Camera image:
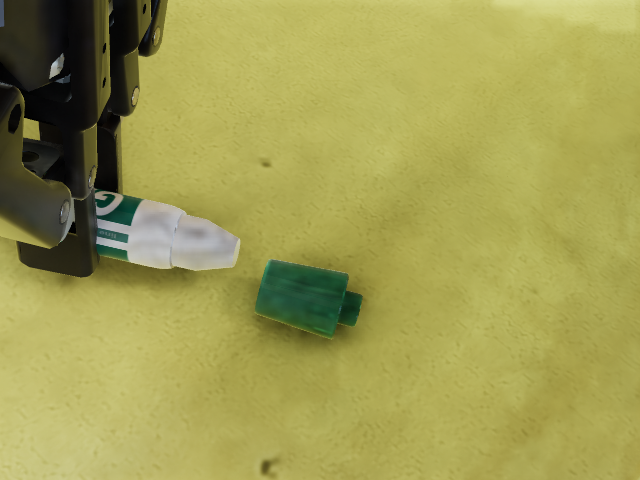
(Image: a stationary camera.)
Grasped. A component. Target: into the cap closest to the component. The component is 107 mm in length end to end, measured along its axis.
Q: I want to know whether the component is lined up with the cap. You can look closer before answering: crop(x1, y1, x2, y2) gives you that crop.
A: crop(50, 140, 310, 400)
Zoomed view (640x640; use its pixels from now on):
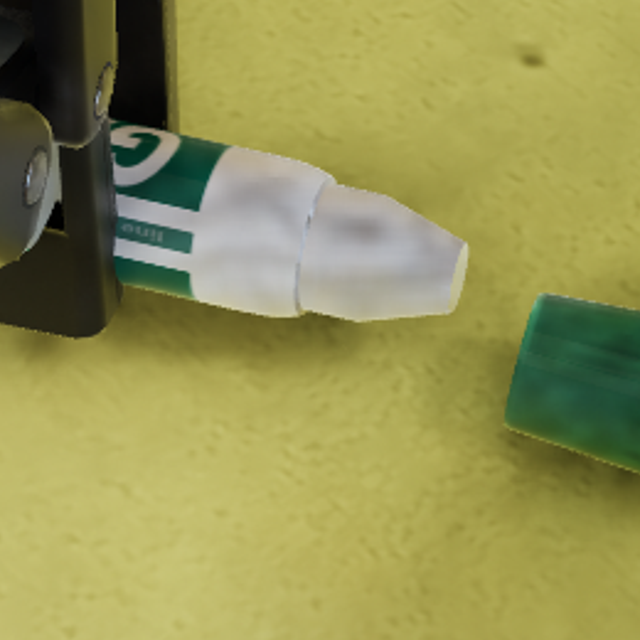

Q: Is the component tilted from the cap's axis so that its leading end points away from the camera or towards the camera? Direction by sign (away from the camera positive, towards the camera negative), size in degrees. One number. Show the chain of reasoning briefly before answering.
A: Leading end at (458, 277)
30 mm back along its center line: (199, 219)
If it were straight, that would be at (198, 210)
The difference has a component of 3.0 px away from the camera
At about 1.92 px/mm, that's 3.0 / 1.92 = 1.6 mm
Its back end leans asin(1.6 / 30) = 3° that way, so its leading end points towards the camera
Final answer: -3

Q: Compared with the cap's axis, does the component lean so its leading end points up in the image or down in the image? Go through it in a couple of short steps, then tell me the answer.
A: Leading end at (458, 277)
30 mm back along its center line: (199, 219)
If it were straight, that would be at (198, 210)
The difference has a component of 9.0 px down in the image
At about 8.98 px/mm, that's 9.0 / 8.98 = 1.0 mm
Its back end leans asin(1.0 / 30) = 2° that way, so its leading end points up in the image
Final answer: Up

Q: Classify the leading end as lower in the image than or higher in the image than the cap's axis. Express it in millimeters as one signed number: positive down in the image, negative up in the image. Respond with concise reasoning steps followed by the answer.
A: Leading end at (458, 277), cap at (522, 359)
Gap along the axis ≈ 8.5 mm
Pushed straight in, it lands at (533, 297)
Its miss has a component of 62.7 px up in the image
Scale that way ≈ 8.92 px/mm
Offset = 62.7 / 8.92 = 7.0 mm
Final answer: -7.0

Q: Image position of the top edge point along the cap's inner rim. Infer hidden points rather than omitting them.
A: (538, 296)

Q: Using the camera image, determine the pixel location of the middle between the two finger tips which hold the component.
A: (56, 234)

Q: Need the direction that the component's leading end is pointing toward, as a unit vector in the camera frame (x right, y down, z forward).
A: [0.97, 0.22, -0.08]

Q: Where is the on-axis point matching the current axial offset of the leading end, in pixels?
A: (450, 340)
